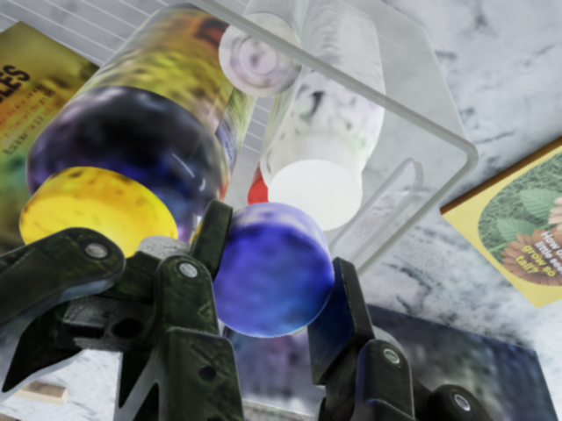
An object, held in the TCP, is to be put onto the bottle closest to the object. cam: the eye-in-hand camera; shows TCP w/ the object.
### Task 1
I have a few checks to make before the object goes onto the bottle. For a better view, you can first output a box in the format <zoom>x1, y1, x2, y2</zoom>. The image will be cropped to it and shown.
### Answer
<zoom>130, 90, 390, 350</zoom>
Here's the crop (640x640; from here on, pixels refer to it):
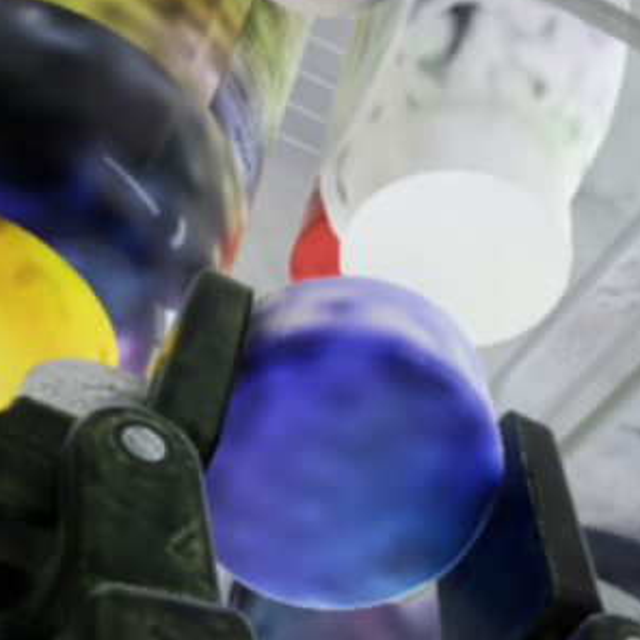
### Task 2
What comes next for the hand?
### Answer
Tilt the object's tail end 6° to the left and 18° away from the viewer, pivoting on its leading end. Move the object 13.3 mm to the right and 0.6 mm away from the viewer. Then push it straight on.
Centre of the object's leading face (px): (339, 410)
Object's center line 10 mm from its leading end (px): (339, 450)
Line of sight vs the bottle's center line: 40°
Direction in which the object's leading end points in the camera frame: [-0.02, -0.41, 0.91]
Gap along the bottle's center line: 33.4 mm
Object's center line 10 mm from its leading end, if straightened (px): (328, 468)
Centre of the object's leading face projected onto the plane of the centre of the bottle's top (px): (369, 251)
